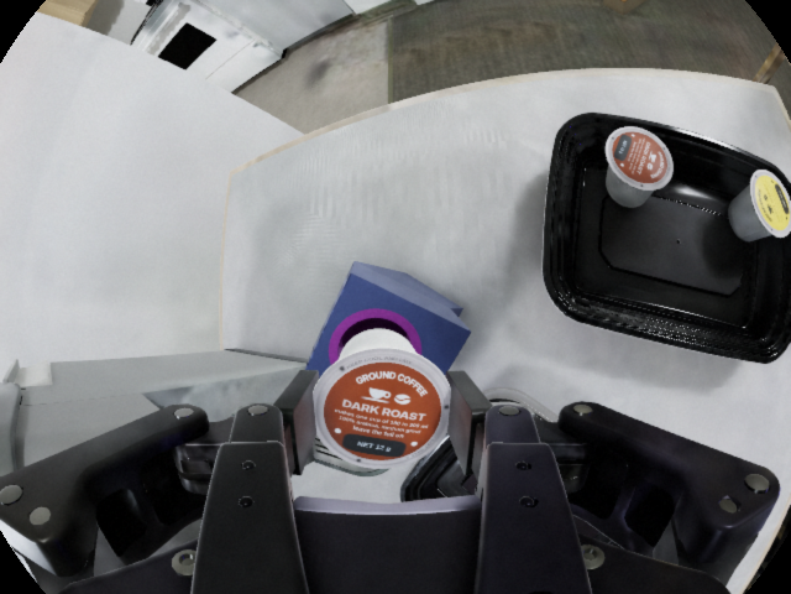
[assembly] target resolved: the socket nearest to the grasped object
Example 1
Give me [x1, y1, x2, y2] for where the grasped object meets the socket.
[210, 240, 450, 480]
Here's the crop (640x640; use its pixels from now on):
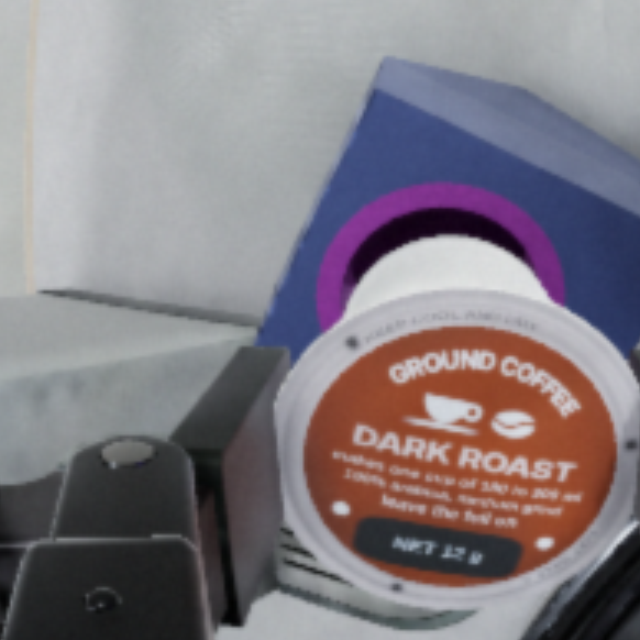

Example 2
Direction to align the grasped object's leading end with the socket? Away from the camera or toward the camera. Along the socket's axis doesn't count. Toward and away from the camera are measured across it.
Away

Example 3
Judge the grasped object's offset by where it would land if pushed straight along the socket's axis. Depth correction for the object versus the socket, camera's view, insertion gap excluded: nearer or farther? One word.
farther

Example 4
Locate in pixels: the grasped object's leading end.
[448, 333]

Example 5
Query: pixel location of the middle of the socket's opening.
[441, 302]

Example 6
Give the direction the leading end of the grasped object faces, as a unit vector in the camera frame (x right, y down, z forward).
[-0.09, -0.19, 0.98]

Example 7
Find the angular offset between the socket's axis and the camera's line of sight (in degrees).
24 degrees

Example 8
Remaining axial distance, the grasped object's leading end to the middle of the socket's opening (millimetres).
27 mm

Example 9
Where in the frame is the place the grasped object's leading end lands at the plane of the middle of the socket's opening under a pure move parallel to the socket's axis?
[443, 275]

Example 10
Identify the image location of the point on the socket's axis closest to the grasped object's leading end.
[446, 363]
